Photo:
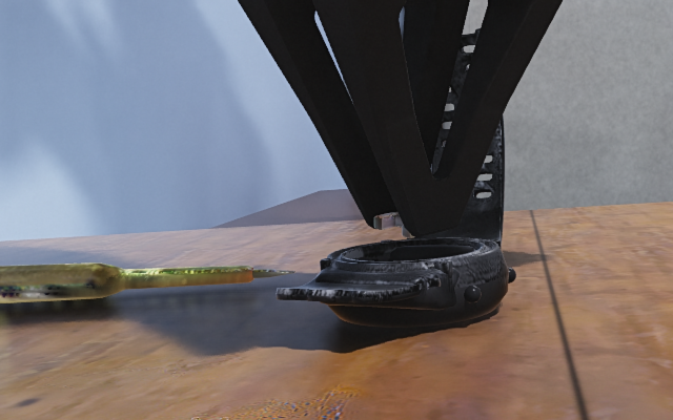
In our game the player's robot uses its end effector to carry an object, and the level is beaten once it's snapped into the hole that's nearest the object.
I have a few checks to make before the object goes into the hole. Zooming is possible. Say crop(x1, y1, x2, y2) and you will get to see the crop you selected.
crop(310, 120, 560, 370)
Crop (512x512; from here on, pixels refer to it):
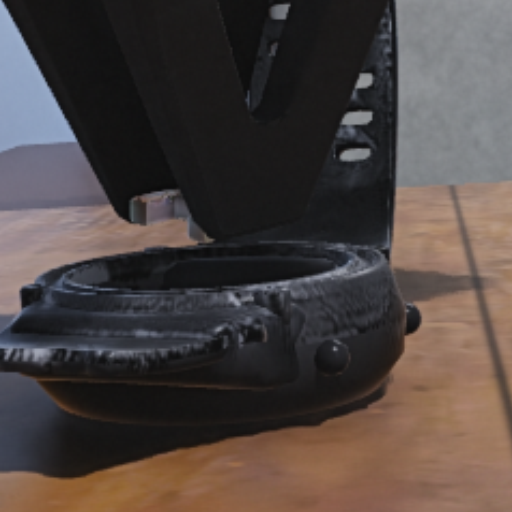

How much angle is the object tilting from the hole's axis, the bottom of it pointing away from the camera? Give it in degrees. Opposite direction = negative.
+8

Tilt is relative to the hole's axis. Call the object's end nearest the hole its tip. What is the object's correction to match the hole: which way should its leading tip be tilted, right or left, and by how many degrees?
Right, 4 degrees

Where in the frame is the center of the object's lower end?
[198, 225]

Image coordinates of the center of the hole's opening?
[208, 266]

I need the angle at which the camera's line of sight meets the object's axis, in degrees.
75°

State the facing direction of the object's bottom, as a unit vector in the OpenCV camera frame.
[0.01, 0.97, 0.24]

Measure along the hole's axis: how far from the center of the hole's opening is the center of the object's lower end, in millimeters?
5.3 mm

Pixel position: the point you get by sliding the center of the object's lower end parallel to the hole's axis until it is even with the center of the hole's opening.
[201, 265]
